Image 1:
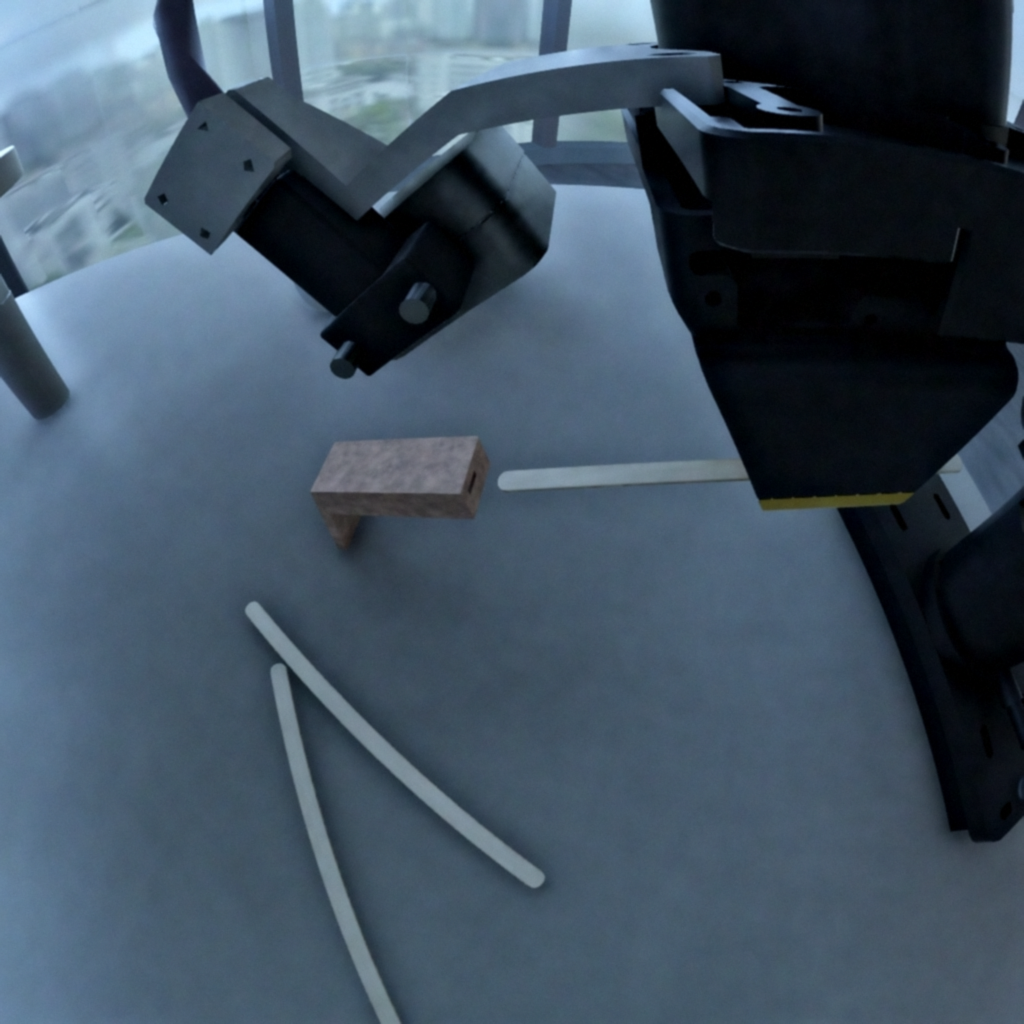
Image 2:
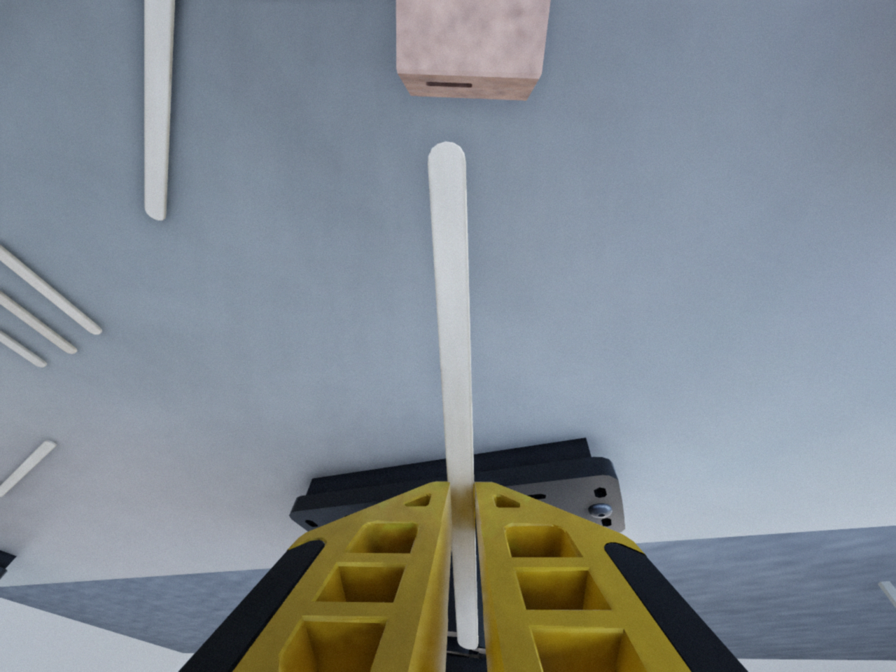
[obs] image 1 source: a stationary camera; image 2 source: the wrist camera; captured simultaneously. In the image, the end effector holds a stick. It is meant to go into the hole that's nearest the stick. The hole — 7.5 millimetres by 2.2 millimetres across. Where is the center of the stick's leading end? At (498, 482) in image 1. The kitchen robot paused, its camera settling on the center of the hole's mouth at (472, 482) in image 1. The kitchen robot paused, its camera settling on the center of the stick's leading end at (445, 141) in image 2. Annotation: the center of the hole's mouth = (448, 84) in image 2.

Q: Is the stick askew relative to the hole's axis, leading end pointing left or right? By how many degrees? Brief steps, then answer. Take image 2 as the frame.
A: Leading end at (445, 141)
50 mm back along its center line: (457, 399)
If it were straight, that would be at (435, 400)
The difference has a component of 21.6 px right
At about 4.56 px/mm, that's 21.6 / 4.56 = 4.7 mm
Its rear end leans asin(4.7 / 50) = 5° that way, so its leading end points left
So: Left, 5 deg
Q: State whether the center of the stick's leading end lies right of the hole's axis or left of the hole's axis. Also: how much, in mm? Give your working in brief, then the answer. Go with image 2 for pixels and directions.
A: Leading end at (445, 141), hole at (448, 84)
Gap along the axis ≈ 8.1 mm
Pushed straight in, it lands at (448, 83)
Its miss has a component of 0.8 px left
Scale that way ≈ 6.29 px/mm
Offset = 0.8 / 6.29 = 0.1 mm
So: Left, 0.1 mm
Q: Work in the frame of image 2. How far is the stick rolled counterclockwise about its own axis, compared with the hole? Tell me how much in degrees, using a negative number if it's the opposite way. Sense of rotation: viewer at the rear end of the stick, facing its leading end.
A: 9
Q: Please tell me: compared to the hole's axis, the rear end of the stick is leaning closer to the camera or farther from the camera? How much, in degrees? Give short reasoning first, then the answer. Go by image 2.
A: Leading end at (445, 141)
50 mm back along its center line: (457, 399)
If it were straight, that would be at (435, 400)
The difference has a component of 0.5 px farther from the camera
At about 2.45 px/mm, that's 0.5 / 2.45 = 0.2 mm
Its rear end leans asin(0.2 / 50) = 0° that way
So: 0 deg
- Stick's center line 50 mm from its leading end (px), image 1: (678, 472)
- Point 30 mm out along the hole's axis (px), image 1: (574, 483)
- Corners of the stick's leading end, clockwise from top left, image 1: (498, 472), (499, 474), (498, 492), (496, 489)
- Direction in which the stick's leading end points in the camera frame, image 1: [-0.97, 0.04, 0.26]
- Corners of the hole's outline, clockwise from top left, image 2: (424, 81), (472, 83), (472, 87), (426, 85)
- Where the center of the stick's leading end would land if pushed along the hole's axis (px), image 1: (471, 482)
